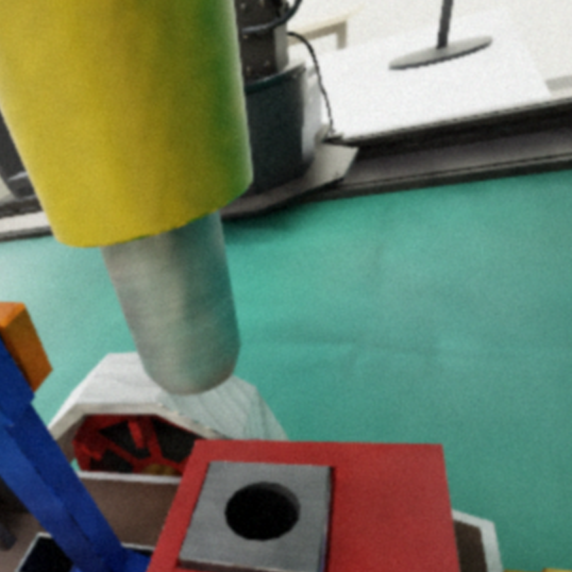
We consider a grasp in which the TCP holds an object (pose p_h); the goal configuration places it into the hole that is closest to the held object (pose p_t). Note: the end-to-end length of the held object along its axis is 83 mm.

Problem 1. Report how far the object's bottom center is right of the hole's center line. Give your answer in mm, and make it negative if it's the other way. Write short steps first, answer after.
Bottom at (196, 371), hole at (261, 509)
Gap along the axis ≈ 33.1 mm
Pushed straight in, it lands at (232, 510)
Its miss has a component of 28.7 px left
Scale that way ≈ 5.05 px/mm
Offset = 28.7 / 5.05 = 5.7 mm
Final answer: -5.7
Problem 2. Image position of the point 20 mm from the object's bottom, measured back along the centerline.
(154, 216)
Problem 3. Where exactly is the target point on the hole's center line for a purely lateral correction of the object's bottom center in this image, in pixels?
(236, 366)
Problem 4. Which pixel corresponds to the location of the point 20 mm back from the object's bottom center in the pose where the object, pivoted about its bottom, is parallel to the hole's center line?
(155, 216)
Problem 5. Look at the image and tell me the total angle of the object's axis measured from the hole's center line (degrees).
1
